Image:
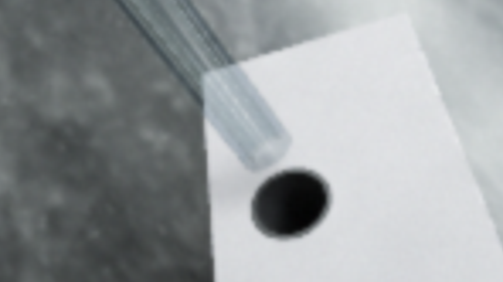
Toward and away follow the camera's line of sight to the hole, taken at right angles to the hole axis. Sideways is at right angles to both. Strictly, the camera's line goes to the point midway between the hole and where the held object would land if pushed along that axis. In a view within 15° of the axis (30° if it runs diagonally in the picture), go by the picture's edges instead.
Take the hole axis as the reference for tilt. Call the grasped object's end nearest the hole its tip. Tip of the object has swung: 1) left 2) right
2

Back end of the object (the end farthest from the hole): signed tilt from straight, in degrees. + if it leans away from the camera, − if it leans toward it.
21°

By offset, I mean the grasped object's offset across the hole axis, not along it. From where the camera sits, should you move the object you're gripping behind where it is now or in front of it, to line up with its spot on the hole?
In front

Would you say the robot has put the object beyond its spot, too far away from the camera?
Yes
